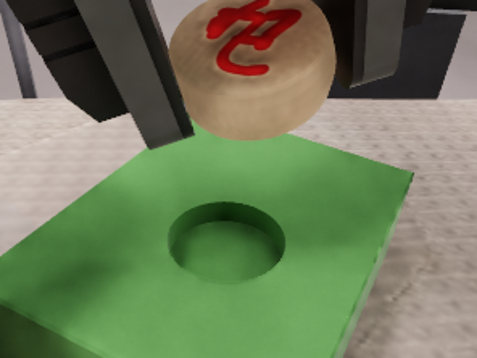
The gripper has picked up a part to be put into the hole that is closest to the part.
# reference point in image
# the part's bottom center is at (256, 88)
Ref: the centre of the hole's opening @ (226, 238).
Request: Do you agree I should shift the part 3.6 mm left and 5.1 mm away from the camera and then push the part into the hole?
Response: No. Tilt the part's rear end 11° right and 18° away from the camera, pivoting on its bottom. Then make that move, and push it straight in.
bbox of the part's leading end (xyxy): [183, 38, 331, 145]
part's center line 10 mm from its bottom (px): (247, 34)
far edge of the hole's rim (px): (230, 201)
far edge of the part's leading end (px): (254, 39)
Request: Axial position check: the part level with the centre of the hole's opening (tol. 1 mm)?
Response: no
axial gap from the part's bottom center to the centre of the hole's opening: 37.3 mm
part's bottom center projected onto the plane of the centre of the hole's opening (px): (242, 255)
